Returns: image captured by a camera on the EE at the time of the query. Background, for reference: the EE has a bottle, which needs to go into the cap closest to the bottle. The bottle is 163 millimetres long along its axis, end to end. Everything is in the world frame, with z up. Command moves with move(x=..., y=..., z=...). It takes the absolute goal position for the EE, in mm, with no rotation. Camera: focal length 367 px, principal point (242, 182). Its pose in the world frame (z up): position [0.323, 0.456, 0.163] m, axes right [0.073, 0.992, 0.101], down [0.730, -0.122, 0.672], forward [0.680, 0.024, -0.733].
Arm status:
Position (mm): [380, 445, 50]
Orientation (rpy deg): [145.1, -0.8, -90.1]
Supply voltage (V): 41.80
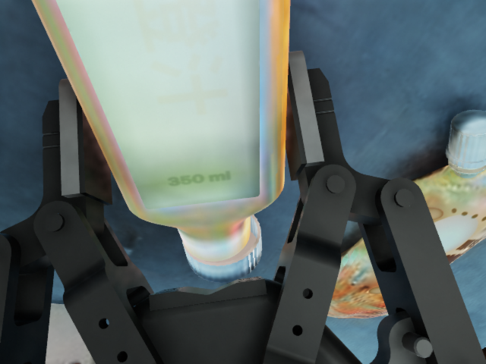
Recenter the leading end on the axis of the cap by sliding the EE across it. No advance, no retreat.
move(x=380, y=447, z=44)

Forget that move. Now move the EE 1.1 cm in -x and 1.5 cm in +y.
move(x=369, y=460, z=50)
